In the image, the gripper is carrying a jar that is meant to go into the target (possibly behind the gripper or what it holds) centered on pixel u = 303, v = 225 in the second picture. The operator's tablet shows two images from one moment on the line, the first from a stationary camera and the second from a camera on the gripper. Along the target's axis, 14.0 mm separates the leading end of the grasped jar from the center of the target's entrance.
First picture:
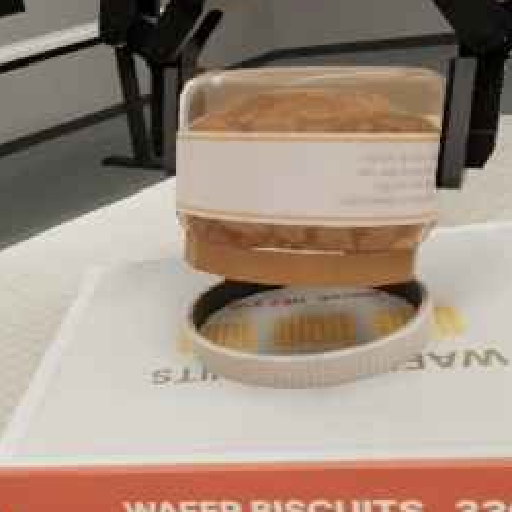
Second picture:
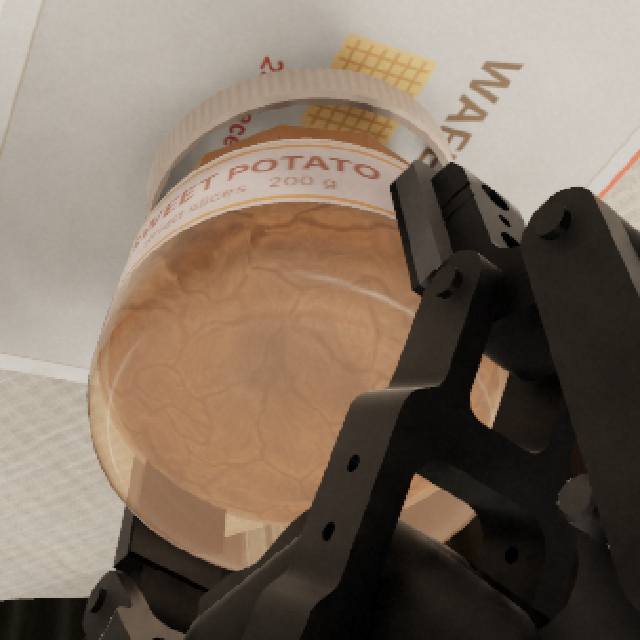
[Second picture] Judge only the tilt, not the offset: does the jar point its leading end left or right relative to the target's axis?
right
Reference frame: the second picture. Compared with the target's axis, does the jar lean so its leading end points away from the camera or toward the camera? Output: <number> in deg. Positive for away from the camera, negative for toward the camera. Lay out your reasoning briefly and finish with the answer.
Leading end at [305, 264]
50 mm back along its center line: [298, 400]
If it were straight, that would be at [328, 440]
The difference has a component of 35.3 px toward the camera
At about 2.76 px/mm, that's 35.3 / 2.76 = 12.8 mm
Its back end leans asin(12.8 / 50) = 15° that way, so its leading end points away from the camera
Answer: 15
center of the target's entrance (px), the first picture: [301, 302]
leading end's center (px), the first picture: [295, 264]
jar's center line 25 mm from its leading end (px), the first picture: [301, 192]
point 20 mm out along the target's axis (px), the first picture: [295, 249]
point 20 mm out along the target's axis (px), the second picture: [311, 282]
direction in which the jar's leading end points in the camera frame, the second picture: [0.09, -0.50, 0.86]
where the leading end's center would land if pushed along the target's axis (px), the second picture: [300, 226]
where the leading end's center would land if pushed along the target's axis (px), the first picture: [299, 301]
